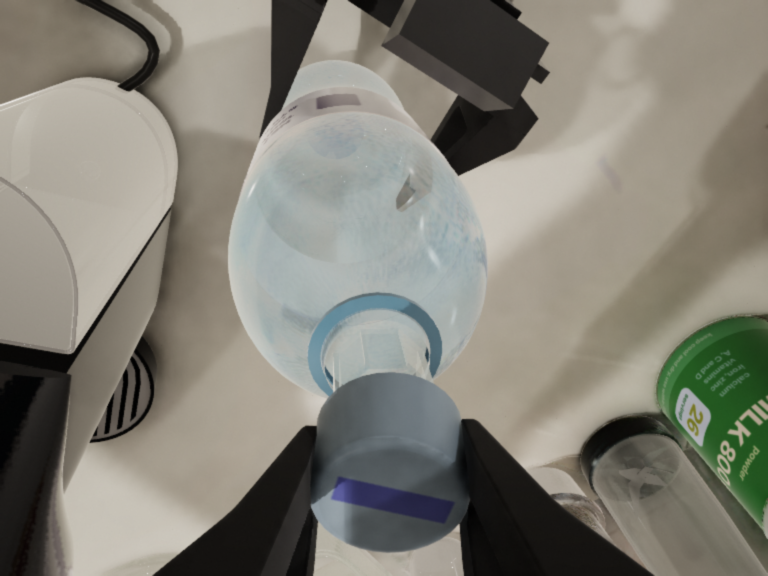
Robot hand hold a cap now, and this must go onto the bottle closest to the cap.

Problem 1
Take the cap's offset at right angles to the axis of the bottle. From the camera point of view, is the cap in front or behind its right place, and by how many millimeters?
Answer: In front, 2 mm

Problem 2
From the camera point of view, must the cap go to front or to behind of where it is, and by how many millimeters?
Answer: To behind, 2 mm

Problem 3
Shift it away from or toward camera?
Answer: Away

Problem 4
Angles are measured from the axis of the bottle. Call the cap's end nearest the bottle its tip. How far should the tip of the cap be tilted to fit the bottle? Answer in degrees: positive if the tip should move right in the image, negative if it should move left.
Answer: -7°
